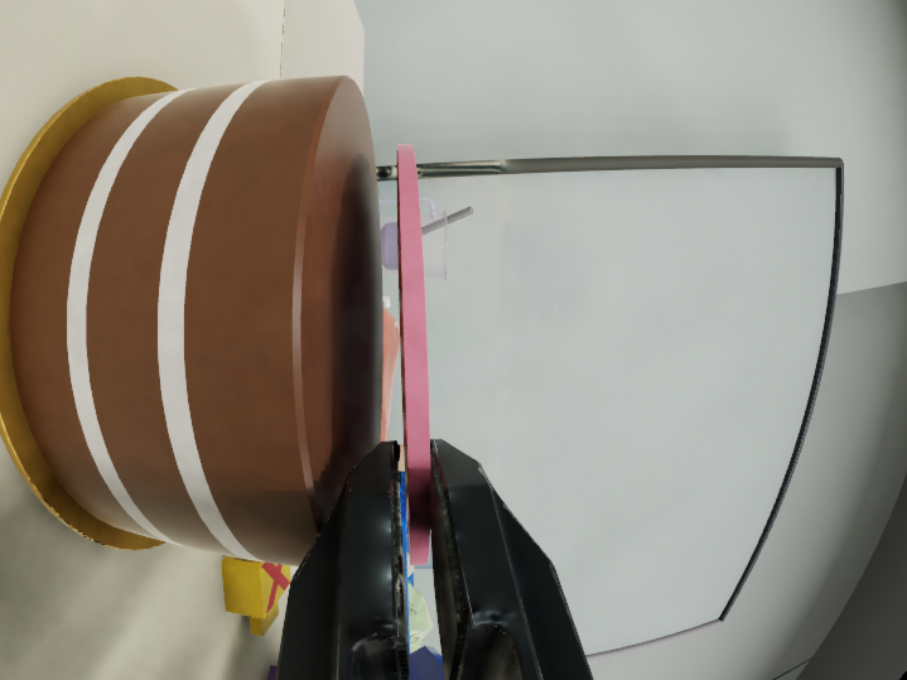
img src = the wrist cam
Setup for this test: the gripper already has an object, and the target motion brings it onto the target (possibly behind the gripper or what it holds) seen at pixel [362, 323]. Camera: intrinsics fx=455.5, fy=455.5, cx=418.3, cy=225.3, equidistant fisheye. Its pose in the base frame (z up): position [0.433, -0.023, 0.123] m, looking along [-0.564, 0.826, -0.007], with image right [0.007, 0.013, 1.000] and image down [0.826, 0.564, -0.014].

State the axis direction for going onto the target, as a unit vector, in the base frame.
[0.00, 0.00, -1.00]

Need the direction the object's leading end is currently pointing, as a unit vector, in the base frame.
[0.04, -0.04, -1.00]

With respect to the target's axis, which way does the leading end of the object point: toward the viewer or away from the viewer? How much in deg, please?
3° toward

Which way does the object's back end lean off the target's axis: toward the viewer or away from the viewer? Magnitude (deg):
3° away

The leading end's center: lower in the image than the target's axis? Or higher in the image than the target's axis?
lower

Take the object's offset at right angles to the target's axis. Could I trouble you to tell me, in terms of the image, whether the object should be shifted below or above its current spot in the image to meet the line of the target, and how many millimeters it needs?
Above, 9.4 mm

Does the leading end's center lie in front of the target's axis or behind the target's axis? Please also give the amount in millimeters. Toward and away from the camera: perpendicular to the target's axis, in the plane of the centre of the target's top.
Unclear from this view: probably between 3.0 mm in front and 9.0 mm behind. I'd look again from closer, or from another side.

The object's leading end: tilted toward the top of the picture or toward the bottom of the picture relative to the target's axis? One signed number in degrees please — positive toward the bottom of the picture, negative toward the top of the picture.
1

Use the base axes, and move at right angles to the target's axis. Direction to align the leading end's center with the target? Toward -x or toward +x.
-x

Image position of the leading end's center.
(401, 354)

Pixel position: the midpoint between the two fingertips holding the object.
(412, 449)

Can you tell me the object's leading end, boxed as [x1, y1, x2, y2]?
[396, 144, 410, 564]

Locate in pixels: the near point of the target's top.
(298, 305)

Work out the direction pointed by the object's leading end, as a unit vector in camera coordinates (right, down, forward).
[-1.00, 0.02, -0.05]

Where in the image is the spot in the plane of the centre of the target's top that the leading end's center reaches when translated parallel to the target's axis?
(364, 354)
